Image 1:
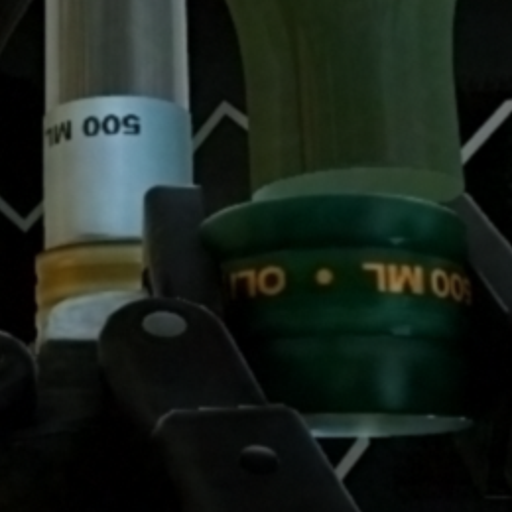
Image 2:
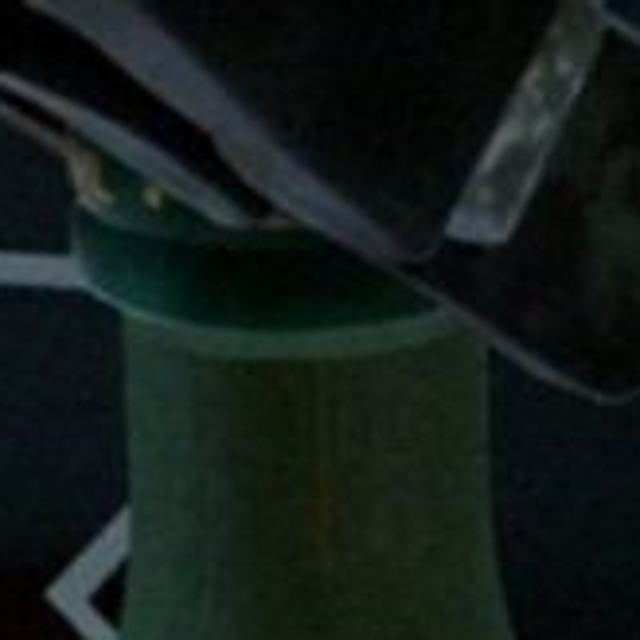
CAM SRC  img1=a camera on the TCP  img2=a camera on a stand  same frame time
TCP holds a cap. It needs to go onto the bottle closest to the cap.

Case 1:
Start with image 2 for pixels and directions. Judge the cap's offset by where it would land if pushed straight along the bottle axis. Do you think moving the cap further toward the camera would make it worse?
Yes

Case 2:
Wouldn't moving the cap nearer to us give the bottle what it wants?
No
